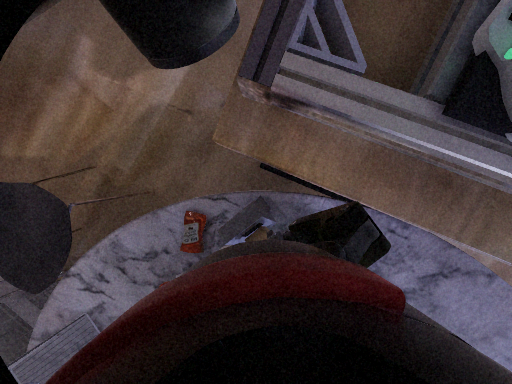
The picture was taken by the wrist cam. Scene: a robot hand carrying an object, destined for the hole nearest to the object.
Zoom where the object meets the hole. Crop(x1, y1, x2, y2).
crop(200, 180, 300, 280)
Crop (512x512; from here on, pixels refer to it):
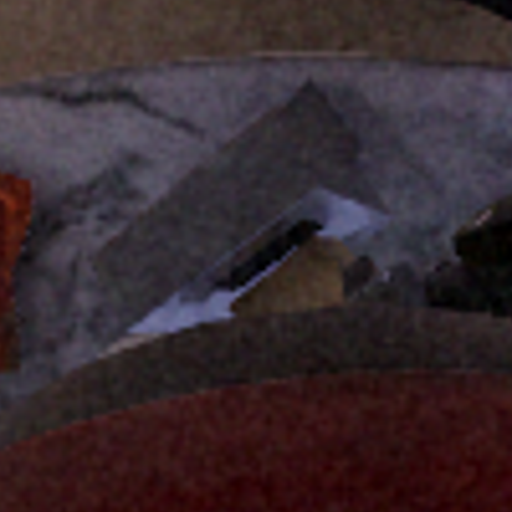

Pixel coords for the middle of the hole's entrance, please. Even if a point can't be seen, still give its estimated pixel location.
(268, 256)

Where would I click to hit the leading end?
(285, 270)

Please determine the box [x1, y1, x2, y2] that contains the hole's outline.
[206, 218, 326, 291]

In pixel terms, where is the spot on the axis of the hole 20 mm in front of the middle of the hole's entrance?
(315, 338)

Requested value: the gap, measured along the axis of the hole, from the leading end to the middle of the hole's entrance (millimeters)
4.7 mm

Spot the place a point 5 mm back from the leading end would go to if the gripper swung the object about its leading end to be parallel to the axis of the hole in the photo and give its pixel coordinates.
(296, 291)

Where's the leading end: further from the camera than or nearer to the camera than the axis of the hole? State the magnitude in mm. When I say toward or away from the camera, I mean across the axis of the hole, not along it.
Unclear from this view: somewhere between 4.0 mm nearer and 13.0 mm further. I'd look again from closer, or from another side.

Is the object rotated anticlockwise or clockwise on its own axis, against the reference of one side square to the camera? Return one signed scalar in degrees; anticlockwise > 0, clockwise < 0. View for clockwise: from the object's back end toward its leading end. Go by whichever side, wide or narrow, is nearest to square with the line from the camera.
21

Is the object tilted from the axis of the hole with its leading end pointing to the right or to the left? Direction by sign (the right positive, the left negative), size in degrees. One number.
-1
